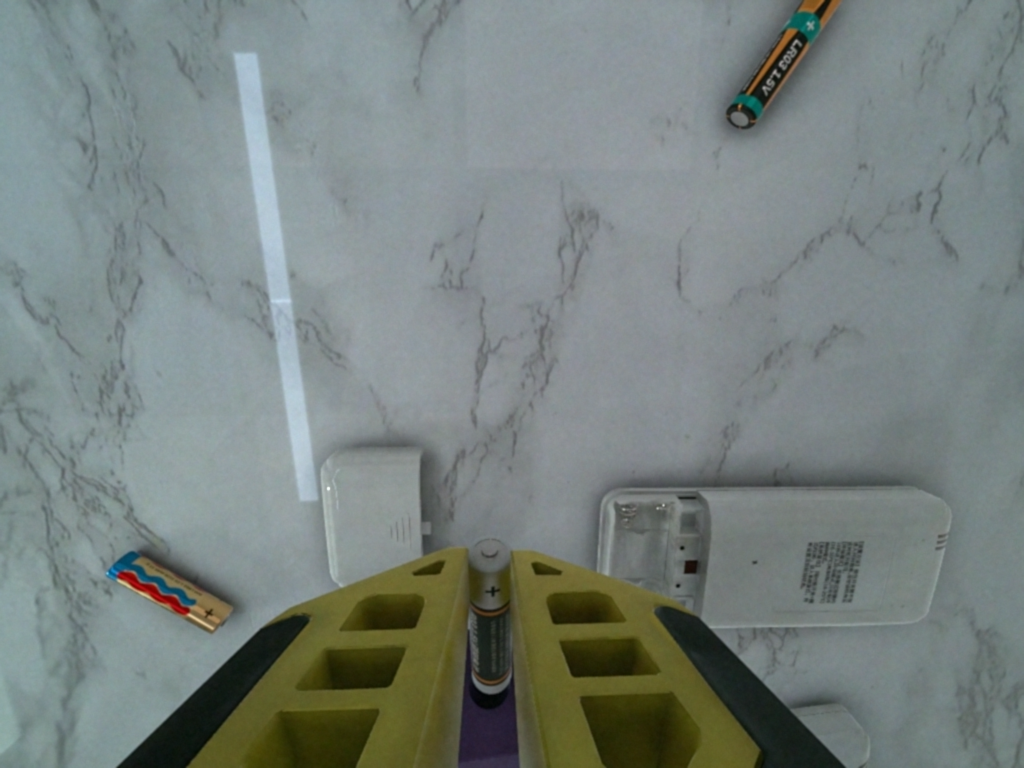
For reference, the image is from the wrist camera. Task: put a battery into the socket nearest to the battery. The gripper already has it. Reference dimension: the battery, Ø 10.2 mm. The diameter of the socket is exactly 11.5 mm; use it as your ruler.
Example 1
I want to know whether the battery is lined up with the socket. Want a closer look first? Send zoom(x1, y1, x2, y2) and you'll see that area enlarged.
zoom(390, 568, 590, 768)
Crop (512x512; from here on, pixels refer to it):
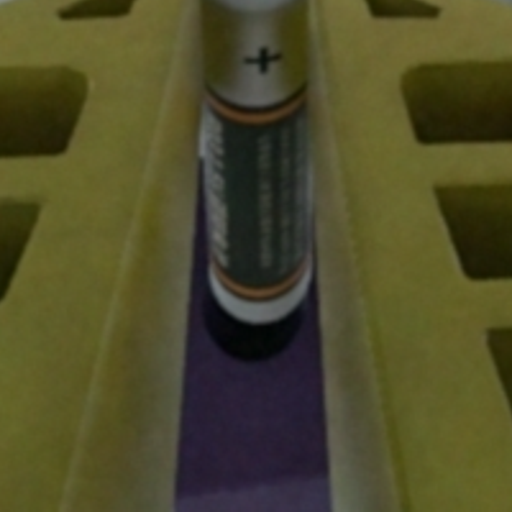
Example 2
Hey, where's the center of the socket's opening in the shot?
x=254, y=297
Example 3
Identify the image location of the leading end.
x=260, y=270
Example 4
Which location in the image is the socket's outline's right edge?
x=306, y=293
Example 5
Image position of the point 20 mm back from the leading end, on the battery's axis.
x=258, y=142
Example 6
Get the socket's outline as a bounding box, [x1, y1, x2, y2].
[201, 238, 306, 361]
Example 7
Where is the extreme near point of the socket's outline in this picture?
x=255, y=361
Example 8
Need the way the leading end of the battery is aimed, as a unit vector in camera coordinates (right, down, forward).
[-0.01, 0.90, 0.43]
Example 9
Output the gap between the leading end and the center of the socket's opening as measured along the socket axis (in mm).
11 mm
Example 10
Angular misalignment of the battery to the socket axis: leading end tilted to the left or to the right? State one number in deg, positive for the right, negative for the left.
0
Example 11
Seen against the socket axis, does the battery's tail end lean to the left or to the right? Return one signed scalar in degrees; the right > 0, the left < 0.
0
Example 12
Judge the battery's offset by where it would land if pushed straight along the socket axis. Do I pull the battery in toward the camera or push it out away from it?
Push it out away from the camera, 2 mm.
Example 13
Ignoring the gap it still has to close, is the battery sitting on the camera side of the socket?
Yes
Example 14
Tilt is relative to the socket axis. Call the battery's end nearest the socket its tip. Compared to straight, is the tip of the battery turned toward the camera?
Yes
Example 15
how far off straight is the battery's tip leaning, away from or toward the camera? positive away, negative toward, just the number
-8°
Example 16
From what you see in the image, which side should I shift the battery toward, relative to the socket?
The left
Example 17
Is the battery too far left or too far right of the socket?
right
